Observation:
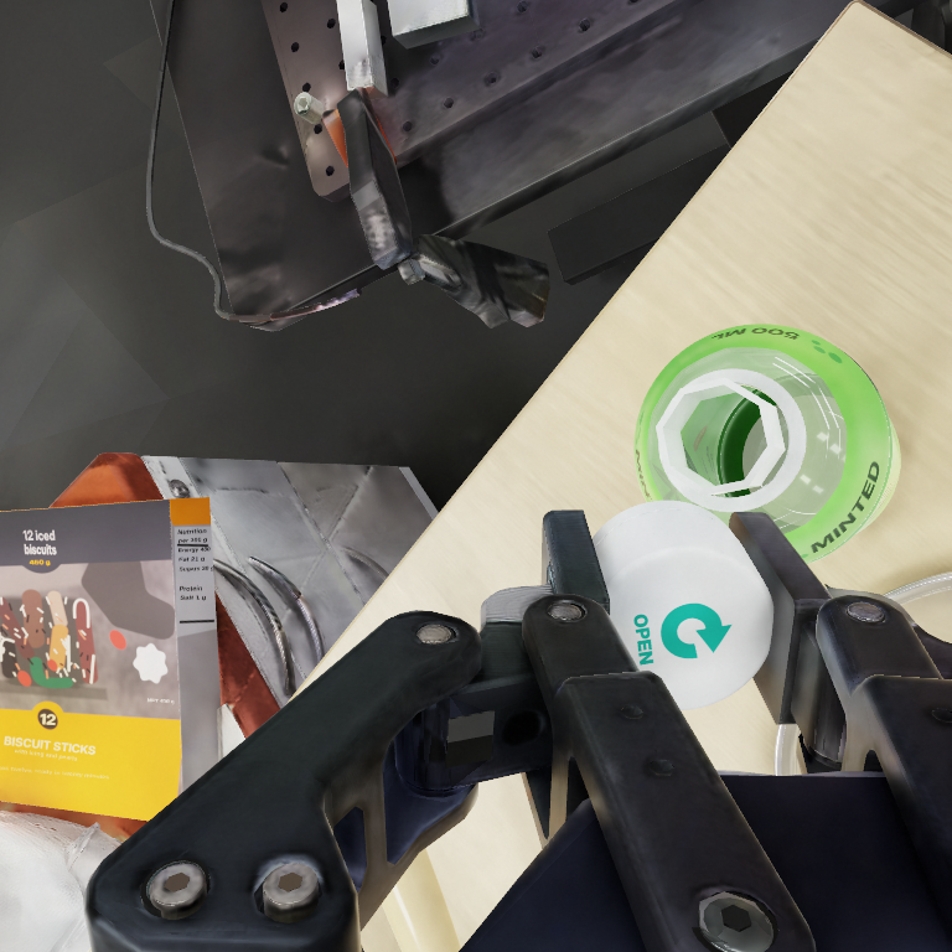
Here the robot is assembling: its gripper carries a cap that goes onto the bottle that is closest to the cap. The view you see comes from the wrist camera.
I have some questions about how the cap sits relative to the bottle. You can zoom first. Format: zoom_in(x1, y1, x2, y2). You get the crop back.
zoom_in(370, 320, 910, 860)
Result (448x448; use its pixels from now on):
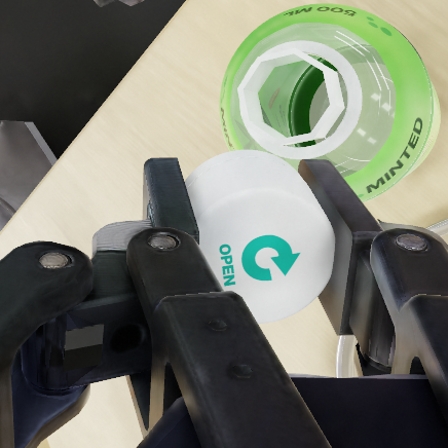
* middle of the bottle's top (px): x=285, y=97
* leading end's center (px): x=241, y=213
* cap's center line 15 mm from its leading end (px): x=255, y=245
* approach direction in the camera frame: [0.43, 0.01, 0.90]
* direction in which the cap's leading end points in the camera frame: [0.01, -0.32, 0.95]
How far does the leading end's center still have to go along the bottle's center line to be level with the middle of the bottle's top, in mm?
Hard to tell from nearly end-on: about 25 to 45 mm. A side view would settle it.
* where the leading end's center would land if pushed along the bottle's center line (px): x=269, y=202
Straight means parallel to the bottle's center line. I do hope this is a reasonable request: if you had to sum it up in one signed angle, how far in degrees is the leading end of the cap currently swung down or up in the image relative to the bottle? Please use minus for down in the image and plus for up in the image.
+19°
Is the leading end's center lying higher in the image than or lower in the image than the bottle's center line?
lower
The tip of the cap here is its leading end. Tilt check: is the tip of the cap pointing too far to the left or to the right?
left
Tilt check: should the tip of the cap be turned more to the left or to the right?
right
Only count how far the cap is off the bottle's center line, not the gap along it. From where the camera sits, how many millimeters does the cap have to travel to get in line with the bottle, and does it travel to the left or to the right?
4.0 mm, to the right
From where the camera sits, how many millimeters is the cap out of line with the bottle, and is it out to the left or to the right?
4.0 mm, to the left
